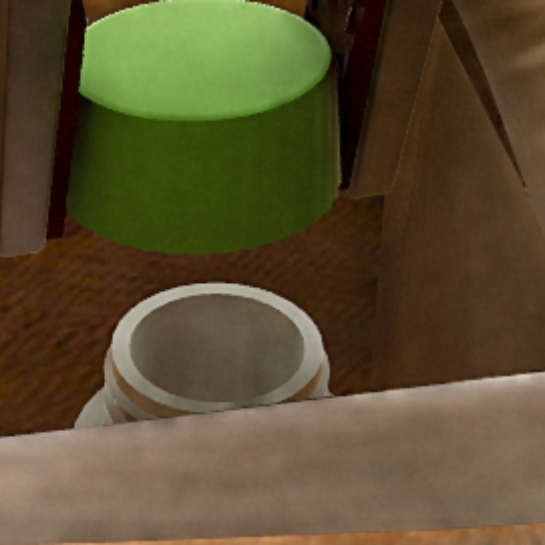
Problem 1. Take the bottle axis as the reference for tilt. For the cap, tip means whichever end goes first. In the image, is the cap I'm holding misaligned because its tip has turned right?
Yes

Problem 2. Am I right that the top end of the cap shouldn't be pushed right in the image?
No

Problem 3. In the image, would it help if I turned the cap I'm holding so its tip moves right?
No

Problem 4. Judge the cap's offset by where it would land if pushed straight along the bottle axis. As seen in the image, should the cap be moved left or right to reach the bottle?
Right

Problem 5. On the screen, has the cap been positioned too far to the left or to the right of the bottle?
It has been positioned too far to the left.

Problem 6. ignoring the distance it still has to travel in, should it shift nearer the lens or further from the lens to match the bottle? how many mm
further from the lens, 4.1 mm

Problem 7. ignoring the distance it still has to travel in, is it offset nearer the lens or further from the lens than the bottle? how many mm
nearer the lens, 4.1 mm

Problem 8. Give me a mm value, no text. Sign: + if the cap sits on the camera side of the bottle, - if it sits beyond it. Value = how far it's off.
4.1

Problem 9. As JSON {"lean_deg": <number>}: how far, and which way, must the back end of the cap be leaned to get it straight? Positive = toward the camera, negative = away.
{"lean_deg": 7}
